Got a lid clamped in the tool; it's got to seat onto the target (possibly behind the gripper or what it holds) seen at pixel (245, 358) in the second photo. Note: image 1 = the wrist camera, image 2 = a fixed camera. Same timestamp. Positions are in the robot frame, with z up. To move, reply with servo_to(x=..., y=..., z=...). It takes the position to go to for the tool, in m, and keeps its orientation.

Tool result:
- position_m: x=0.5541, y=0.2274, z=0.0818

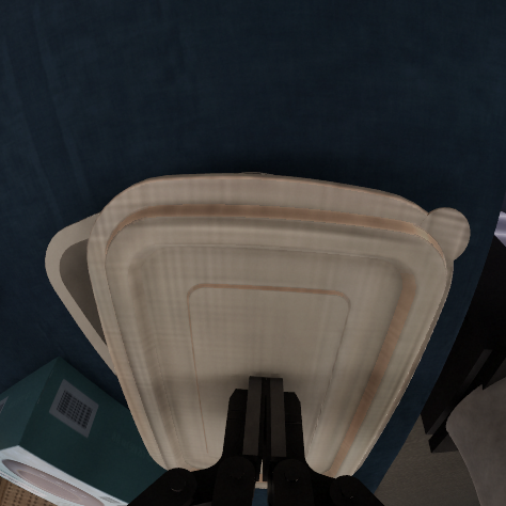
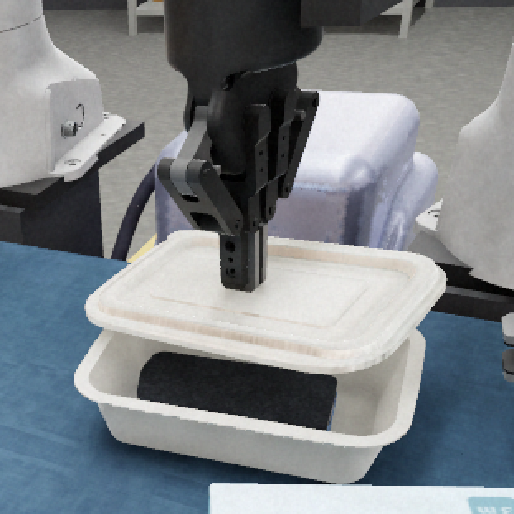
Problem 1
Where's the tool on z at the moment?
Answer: 0.0818
